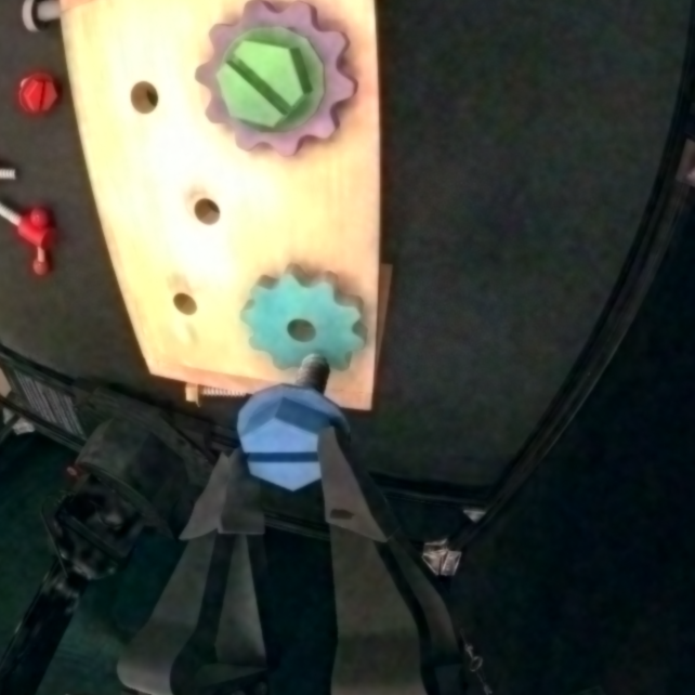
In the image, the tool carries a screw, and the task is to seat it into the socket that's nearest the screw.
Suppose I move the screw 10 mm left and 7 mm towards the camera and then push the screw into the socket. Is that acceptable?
Not yet. Swing the screw's back end 17 degrees away from the camera, pivoting on its leading end. Then make that move, and guide it straight in.
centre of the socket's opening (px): (301, 331)
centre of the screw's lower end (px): (315, 364)
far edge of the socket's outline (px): (298, 341)
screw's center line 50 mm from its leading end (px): (289, 439)
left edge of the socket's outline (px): (287, 326)
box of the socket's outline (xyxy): [287, 319, 315, 342]
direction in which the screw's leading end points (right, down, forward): [0.21, -0.22, 0.95]
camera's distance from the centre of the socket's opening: 17.2 cm
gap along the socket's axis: 9 mm
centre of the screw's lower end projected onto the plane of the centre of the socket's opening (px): (320, 350)
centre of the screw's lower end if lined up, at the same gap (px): (295, 345)
